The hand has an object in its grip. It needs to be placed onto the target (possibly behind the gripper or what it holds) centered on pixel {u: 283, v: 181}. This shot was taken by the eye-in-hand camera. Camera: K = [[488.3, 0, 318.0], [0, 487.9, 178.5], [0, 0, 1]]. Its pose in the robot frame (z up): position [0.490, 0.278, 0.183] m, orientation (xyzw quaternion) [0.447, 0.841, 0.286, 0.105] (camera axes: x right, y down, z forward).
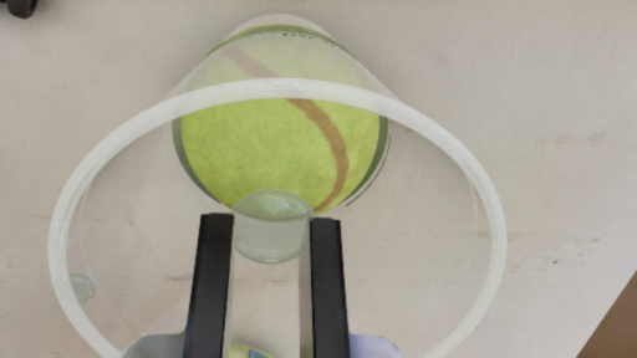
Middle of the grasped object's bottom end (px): (272, 219)
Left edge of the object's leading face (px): (229, 220)
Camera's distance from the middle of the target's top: 13.7 cm
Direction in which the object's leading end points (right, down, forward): [-0.08, -0.57, 0.82]
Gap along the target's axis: 0.0223 m
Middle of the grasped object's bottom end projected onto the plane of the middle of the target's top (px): (272, 167)
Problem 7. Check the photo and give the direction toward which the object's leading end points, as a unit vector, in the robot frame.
[0.01, 0.01, -1.00]
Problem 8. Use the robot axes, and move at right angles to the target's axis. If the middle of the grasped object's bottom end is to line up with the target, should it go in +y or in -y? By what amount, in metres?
+y, 0.0052 m
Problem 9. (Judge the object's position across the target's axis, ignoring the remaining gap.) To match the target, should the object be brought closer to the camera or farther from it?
Farther
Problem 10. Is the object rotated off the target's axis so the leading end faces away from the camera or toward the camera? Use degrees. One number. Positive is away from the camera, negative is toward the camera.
+1
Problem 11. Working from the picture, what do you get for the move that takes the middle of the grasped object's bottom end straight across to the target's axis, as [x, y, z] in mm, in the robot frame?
[2.3, 5.2, 0.0]
